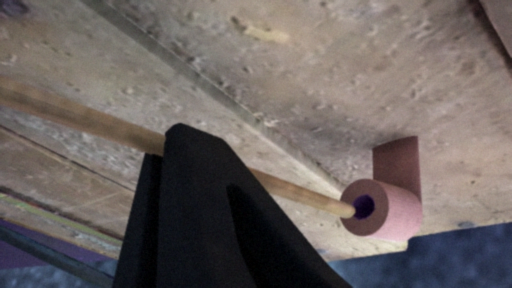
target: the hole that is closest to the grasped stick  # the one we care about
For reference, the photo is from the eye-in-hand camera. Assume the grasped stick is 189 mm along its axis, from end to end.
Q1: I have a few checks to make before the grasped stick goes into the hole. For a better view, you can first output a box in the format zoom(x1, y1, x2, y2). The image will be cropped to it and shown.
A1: zoom(240, 130, 380, 270)
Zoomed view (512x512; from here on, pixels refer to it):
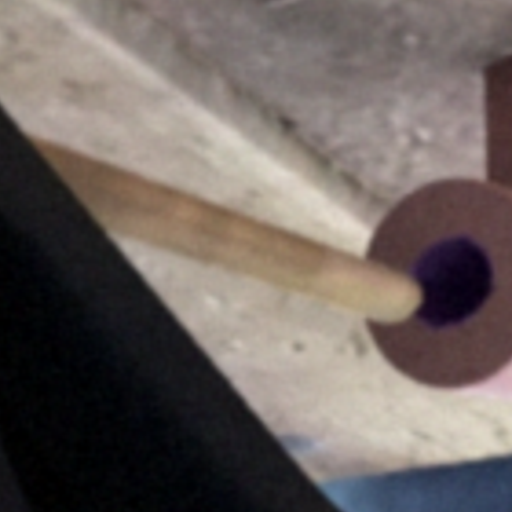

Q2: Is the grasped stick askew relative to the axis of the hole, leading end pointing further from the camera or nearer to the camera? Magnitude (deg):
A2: 0.7° further

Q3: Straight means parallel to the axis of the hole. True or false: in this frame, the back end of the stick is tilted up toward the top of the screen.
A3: True
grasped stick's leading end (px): [397, 299]
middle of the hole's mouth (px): [449, 282]
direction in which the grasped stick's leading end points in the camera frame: [0.62, 0.26, 0.74]

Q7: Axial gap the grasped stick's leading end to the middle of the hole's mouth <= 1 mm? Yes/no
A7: no
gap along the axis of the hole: 6 mm
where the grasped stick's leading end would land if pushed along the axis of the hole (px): [438, 307]
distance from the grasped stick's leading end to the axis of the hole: 2 mm
